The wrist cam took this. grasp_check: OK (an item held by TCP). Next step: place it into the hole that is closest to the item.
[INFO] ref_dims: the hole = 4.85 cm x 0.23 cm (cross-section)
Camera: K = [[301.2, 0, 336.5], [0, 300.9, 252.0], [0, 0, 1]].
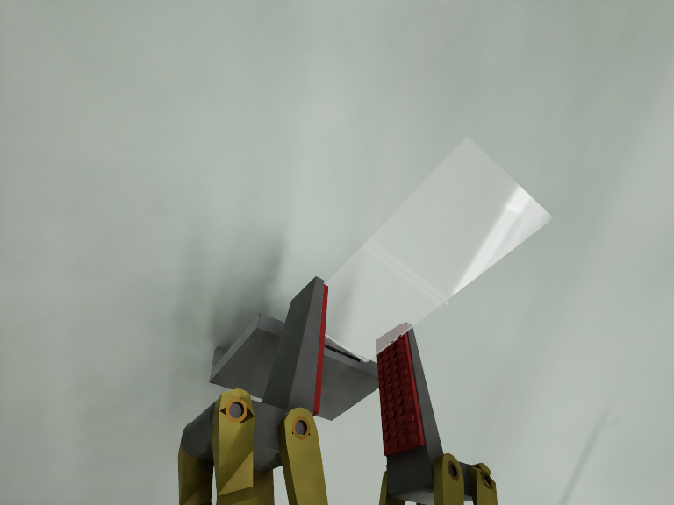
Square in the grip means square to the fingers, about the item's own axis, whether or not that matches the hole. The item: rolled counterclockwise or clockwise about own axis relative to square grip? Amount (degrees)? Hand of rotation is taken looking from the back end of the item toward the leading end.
clockwise, 12°

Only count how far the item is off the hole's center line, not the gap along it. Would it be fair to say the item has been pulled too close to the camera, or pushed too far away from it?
pulled

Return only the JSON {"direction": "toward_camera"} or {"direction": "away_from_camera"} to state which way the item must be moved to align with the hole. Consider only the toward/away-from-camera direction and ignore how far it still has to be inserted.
{"direction": "away_from_camera"}

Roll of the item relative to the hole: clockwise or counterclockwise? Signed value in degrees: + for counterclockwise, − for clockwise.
-12
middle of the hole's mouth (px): (325, 346)
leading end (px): (331, 339)
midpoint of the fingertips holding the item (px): (353, 314)
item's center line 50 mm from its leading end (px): (397, 281)
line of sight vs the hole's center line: 50°
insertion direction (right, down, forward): [-0.60, 0.66, 0.45]
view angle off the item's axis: 52°
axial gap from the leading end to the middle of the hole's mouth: 7.4 mm
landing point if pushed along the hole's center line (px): (323, 346)
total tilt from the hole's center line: 0°
